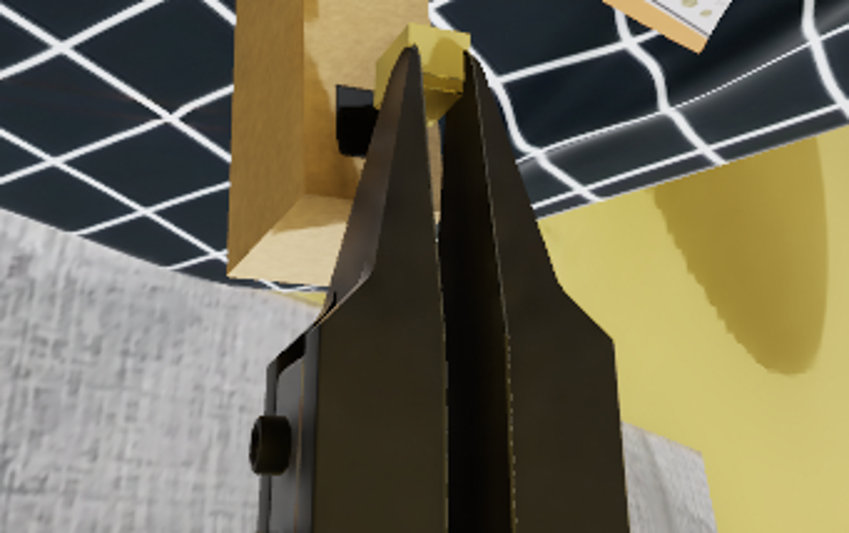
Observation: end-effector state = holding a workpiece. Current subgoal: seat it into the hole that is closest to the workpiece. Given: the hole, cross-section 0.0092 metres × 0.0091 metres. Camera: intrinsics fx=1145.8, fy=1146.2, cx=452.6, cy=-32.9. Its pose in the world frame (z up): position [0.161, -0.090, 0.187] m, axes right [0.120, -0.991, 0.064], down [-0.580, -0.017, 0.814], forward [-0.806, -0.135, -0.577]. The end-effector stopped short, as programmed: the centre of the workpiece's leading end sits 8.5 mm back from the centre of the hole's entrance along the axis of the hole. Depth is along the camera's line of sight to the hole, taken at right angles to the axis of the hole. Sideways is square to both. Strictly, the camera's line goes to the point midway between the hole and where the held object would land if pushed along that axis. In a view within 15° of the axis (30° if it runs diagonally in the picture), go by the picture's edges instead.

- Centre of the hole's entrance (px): (371, 124)
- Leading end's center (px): (403, 95)
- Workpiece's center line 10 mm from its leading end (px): (434, 63)
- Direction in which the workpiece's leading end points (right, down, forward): [-0.40, 0.47, 0.79]
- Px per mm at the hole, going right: 7.7
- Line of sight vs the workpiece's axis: 31.6°
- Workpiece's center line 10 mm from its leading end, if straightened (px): (440, 57)
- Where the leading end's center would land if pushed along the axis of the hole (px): (375, 125)
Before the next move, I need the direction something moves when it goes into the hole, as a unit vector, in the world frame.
[-0.93, 0.36, 0.00]
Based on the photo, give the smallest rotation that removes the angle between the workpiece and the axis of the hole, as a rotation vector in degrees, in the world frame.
[2, 5, -5]
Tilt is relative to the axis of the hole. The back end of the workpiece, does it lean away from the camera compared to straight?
No
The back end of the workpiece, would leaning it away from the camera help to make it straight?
Yes
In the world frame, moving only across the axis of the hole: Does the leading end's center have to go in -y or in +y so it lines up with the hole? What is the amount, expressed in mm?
+y, 1 mm
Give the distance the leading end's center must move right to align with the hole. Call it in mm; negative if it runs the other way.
0
